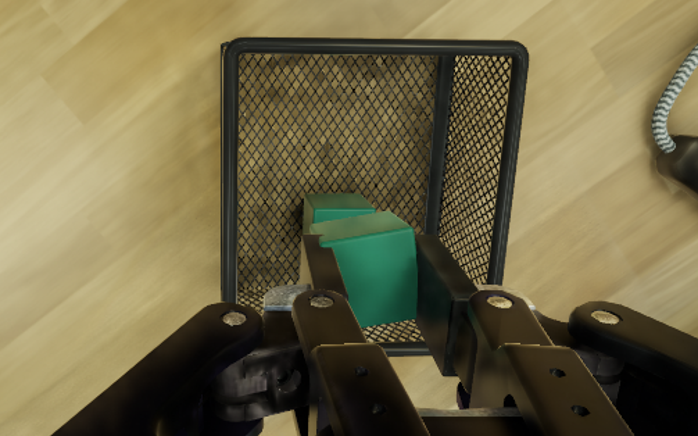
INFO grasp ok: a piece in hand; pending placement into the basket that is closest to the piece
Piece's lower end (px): x=355, y=256
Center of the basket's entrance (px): x=369, y=209
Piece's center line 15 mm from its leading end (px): x=364, y=271
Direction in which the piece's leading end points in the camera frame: [0.01, -0.16, 0.99]
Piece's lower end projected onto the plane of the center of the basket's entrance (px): x=340, y=234
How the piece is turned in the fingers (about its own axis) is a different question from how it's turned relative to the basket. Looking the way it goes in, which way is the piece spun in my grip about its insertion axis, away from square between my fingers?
Counterclockwise
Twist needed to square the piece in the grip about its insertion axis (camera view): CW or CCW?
CW
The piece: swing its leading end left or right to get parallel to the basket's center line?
Left
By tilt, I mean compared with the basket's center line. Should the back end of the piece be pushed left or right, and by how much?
Right, 3.4°
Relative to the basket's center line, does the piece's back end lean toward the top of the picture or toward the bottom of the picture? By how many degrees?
4.9° up
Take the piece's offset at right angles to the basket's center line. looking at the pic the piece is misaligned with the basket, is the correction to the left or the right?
to the right
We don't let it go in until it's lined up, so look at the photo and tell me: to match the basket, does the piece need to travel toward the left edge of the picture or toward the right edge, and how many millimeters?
Toward the right edge, 9.6 mm
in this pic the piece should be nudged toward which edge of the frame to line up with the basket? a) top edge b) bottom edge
a
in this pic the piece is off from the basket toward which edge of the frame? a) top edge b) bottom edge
b
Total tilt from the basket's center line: 6.0°
